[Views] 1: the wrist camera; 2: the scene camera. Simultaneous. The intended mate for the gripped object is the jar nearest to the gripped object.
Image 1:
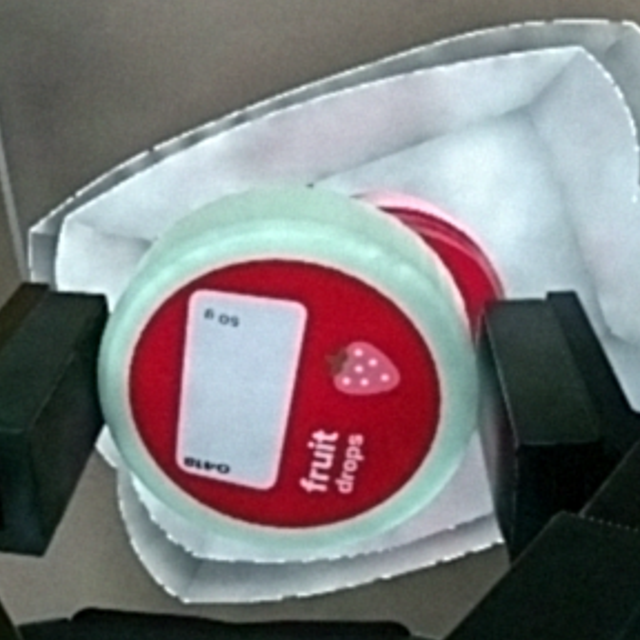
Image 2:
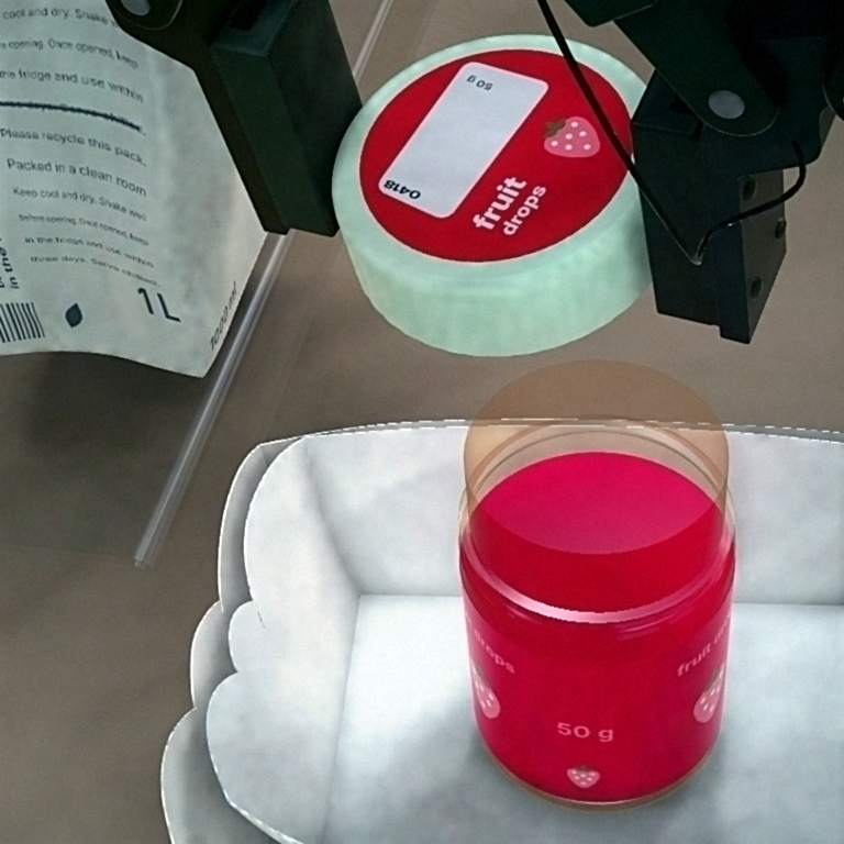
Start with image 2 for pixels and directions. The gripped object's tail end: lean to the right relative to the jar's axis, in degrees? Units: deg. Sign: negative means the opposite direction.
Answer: -7
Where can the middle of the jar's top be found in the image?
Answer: (595, 451)
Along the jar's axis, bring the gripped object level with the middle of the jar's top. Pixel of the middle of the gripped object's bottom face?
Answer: (520, 392)
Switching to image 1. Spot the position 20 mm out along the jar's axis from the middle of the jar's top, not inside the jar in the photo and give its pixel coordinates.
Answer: (402, 372)
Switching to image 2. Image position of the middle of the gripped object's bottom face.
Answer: (512, 223)
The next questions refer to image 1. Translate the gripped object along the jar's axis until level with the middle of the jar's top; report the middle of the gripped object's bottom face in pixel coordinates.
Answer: (300, 306)
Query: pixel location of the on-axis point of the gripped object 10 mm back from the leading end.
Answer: (288, 379)
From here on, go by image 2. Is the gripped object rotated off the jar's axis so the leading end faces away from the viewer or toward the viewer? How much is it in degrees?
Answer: 11° away
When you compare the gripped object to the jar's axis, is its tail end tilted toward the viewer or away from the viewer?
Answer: toward
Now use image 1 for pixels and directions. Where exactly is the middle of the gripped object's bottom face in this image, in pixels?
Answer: (293, 351)
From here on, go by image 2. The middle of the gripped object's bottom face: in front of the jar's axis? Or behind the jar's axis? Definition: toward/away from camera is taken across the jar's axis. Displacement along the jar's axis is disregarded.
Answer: behind
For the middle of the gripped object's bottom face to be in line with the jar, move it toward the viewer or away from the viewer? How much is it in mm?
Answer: 15.2 mm toward
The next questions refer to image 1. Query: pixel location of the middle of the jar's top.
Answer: (395, 349)
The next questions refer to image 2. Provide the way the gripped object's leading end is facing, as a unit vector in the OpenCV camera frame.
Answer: [0.20, 0.53, 0.82]
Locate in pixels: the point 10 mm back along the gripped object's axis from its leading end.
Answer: (503, 184)
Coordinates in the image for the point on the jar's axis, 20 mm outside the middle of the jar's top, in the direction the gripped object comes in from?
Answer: (595, 371)
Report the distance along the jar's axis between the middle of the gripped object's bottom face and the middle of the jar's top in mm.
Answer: 40.6 mm
